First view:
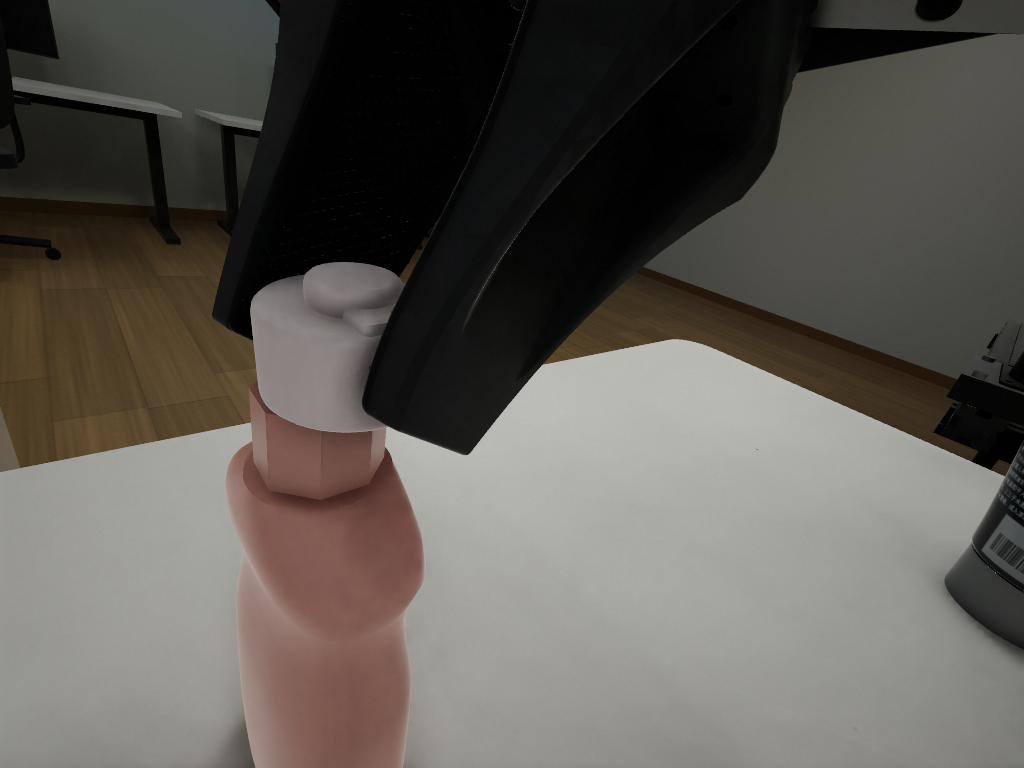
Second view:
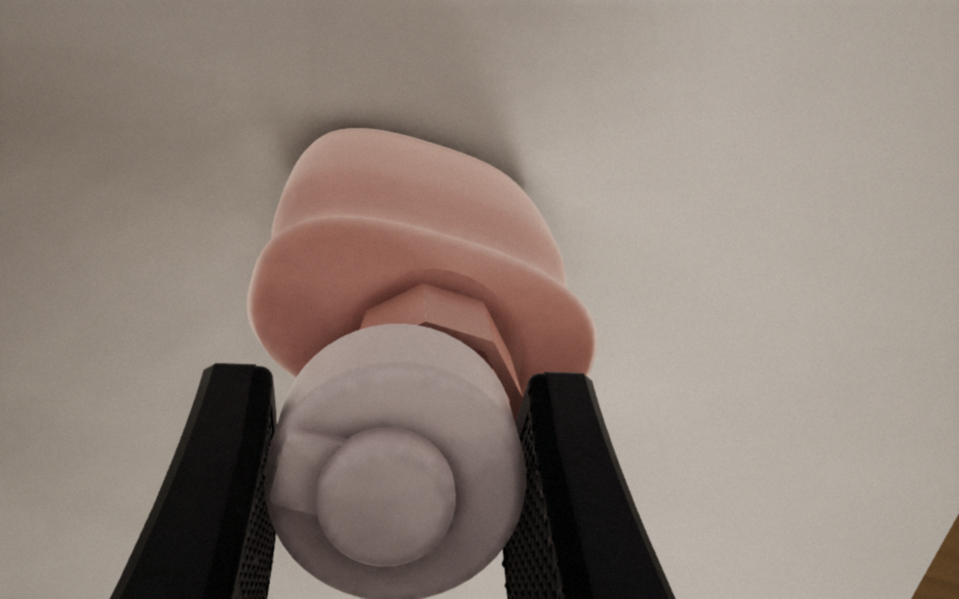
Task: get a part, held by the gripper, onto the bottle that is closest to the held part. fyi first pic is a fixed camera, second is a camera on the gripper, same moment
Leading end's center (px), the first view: (351, 387)
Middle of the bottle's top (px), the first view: (321, 388)
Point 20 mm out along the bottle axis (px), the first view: (323, 260)
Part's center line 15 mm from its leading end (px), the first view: (351, 296)
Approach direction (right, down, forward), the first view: [-0.19, 0.88, 0.44]
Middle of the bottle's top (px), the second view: (433, 406)
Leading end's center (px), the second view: (397, 429)
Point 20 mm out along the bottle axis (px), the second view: (440, 501)
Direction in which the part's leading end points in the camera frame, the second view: [-0.08, -0.27, 0.96]
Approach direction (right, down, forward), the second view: [-0.08, -0.32, 0.94]
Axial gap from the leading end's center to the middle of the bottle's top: 1 mm
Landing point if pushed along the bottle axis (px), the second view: (397, 425)
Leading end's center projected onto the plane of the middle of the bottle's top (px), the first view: (351, 393)
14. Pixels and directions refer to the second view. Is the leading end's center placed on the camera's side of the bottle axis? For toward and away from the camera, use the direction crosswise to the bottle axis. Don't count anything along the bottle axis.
No
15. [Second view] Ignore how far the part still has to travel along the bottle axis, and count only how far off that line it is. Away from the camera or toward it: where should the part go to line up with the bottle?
Toward it
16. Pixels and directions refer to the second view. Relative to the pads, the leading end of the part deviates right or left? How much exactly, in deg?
Right, 2°
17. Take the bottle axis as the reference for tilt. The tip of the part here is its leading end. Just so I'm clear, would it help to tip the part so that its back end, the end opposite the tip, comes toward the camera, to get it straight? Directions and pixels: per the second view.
No
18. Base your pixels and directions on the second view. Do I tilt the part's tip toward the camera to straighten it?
Yes.
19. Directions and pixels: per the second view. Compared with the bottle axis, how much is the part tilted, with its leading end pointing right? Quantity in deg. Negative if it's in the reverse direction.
0
